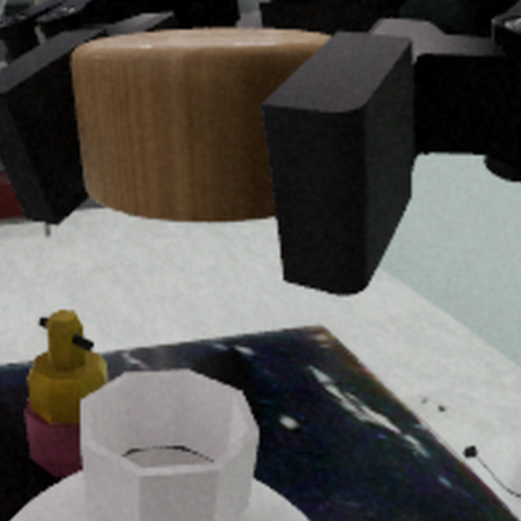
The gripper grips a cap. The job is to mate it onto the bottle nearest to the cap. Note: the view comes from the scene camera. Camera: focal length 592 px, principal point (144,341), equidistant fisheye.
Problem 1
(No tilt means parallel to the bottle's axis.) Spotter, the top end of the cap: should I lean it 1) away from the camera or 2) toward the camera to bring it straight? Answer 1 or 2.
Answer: 1

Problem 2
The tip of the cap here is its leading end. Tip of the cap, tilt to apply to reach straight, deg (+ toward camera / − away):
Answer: 5°

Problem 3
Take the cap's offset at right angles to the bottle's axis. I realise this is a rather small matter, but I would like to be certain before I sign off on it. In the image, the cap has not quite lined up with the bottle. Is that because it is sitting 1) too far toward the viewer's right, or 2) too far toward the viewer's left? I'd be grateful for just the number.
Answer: 1

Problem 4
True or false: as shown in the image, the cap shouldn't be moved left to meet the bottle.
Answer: False

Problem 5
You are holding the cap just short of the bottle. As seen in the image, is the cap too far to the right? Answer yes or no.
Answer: Yes

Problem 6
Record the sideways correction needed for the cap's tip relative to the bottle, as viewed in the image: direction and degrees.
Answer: Left, 4°

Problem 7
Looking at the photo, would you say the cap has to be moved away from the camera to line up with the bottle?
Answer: No

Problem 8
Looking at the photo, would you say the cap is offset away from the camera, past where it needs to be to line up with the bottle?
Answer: Yes
